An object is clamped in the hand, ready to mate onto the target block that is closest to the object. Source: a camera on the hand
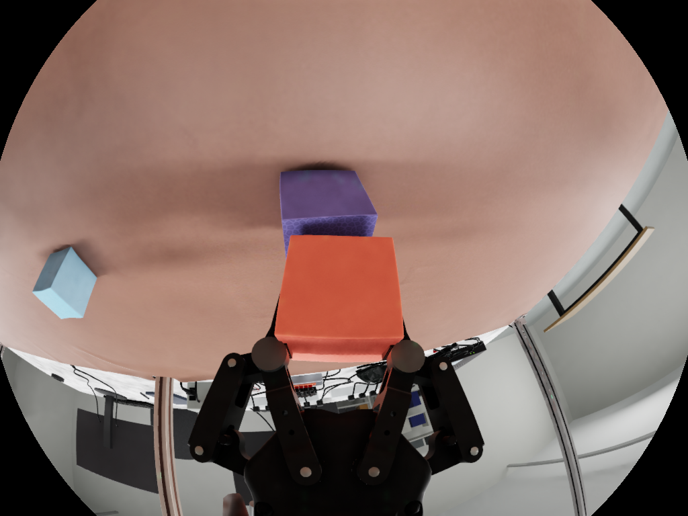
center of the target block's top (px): (328, 251)
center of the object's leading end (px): (338, 263)
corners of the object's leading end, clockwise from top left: (289, 232), (393, 237), (375, 286), (298, 283)
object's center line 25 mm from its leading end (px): (338, 297)
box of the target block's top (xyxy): [281, 214, 378, 281]
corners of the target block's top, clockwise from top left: (281, 220), (378, 214), (363, 273), (288, 281)
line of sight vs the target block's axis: 48°
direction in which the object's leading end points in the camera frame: [0.00, -0.82, 0.57]
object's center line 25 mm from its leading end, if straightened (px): (346, 294)
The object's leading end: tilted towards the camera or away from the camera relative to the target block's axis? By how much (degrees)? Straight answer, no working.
5° towards
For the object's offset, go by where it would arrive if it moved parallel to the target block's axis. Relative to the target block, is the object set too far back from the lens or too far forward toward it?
Too far back from the lens, 3.8 mm.
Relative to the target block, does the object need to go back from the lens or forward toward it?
Forward toward the lens, 3.8 mm.
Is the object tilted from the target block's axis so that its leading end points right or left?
right
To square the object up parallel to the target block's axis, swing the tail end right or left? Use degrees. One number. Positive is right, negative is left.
+12
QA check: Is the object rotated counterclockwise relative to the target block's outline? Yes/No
Yes
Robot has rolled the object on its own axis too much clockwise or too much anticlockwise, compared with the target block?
anticlockwise
